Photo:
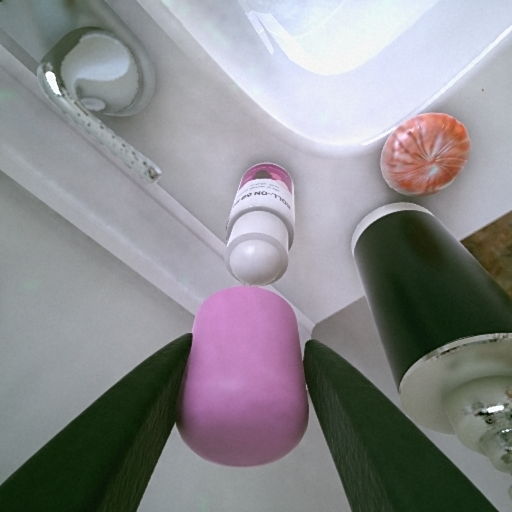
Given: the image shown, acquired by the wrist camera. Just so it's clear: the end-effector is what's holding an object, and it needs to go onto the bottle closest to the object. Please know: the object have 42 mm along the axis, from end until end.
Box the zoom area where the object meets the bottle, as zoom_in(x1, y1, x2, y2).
zoom_in(130, 230, 360, 460)
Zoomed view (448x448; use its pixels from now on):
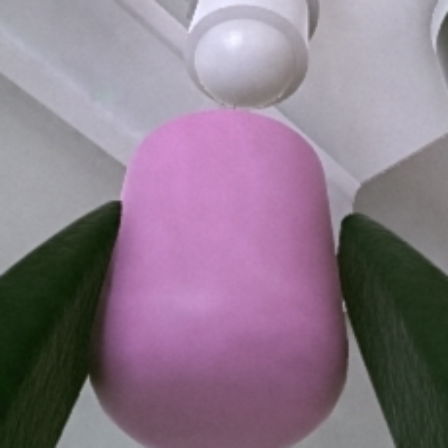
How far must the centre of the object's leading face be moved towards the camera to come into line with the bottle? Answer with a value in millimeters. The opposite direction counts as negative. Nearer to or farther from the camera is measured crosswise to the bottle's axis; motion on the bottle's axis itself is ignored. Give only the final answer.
0.5
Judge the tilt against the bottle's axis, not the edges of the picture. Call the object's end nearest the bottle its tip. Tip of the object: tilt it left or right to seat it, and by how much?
Right by 4°
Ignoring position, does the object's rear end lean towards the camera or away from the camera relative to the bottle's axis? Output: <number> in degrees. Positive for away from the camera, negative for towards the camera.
-1
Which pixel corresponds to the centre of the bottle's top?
[241, 87]
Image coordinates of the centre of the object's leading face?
[225, 187]
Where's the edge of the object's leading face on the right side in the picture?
[323, 196]
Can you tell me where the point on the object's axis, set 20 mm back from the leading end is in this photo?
[222, 278]
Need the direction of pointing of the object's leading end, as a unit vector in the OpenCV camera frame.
[0.00, -0.53, 0.85]
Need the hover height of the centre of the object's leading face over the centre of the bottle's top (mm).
30.9
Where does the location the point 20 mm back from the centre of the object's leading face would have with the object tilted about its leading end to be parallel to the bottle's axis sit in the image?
[211, 279]
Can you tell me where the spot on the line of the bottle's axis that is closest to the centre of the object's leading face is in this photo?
[227, 185]
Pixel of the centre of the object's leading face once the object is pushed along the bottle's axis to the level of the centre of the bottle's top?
[240, 88]
